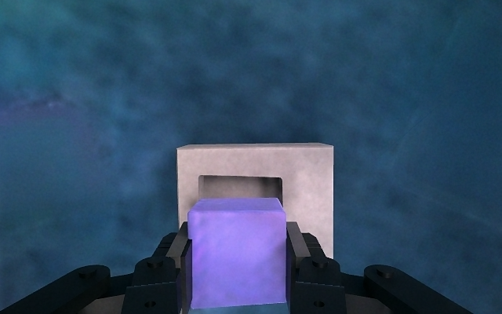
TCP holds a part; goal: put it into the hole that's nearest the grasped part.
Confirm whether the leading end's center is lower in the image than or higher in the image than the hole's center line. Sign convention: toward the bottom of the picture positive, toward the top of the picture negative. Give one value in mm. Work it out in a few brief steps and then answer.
Leading end at (240, 234), hole at (240, 215)
Gap along the axis ≈ 13.3 mm
Pushed straight in, it lands at (240, 226)
Its miss has a component of 10.9 px toward the bottom of the picture
Scale that way ≈ 1.94 px/mm
Offset = 10.9 / 1.94 = 5.6 mm
Answer: 5.6
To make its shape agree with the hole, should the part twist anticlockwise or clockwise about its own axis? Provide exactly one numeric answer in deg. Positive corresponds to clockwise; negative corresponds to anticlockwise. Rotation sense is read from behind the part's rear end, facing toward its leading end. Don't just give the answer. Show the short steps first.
Across its leading end, its midline runs from (199, 236) to (280, 232)
Matched to the hole, that would run from (199, 235) to (280, 233)
So it's rolled about 2° anticlockwise
Answer: 2
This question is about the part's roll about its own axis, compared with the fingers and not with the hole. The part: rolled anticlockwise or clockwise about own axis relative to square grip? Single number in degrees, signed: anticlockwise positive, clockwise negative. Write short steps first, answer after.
Across its leading end, its midline runs from (199, 236) to (280, 232)
Square in the fingers, that would run from (199, 234) to (280, 234)
So it's rolled about 3° anticlockwise
Answer: 3
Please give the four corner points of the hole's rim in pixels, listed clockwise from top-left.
(196, 175), (283, 174), (283, 255), (199, 256)
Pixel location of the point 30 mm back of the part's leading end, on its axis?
(239, 255)
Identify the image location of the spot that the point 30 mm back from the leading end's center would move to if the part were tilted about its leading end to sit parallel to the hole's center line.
(238, 257)
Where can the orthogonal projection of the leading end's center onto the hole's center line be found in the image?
(240, 222)
